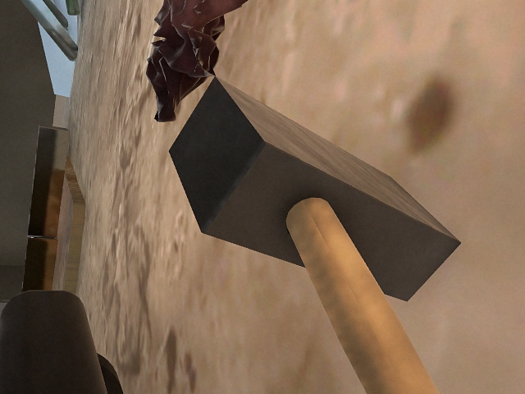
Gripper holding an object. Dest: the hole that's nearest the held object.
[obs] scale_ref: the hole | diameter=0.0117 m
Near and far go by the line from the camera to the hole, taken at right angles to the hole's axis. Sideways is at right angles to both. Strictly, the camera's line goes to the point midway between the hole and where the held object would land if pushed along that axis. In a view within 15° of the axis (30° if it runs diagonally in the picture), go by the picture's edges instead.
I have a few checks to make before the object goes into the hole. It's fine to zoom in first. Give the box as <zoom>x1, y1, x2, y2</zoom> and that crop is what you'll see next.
<zoom>210, 100, 420, 310</zoom>
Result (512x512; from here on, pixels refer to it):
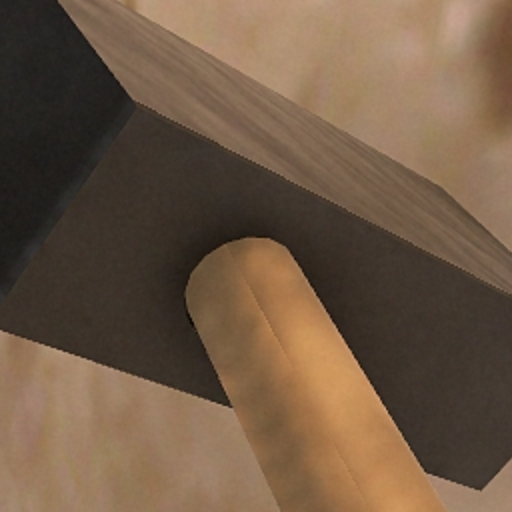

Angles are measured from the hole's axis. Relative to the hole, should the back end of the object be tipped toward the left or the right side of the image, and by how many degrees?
Toward the right side, 5 degrees

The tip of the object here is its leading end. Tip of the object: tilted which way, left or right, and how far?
5° to the right

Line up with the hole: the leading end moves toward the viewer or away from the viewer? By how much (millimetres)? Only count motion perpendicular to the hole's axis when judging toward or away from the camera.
away, 3 mm

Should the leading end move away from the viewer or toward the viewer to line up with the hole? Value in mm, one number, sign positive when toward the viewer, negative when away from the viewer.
-3
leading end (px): (241, 285)
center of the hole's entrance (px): (242, 291)
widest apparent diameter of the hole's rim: 125 px
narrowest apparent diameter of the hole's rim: 87 px
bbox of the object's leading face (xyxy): [184, 237, 296, 330]
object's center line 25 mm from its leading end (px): (350, 490)
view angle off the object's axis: 43 degrees
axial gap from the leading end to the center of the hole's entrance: 2 mm
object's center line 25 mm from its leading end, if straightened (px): (381, 479)
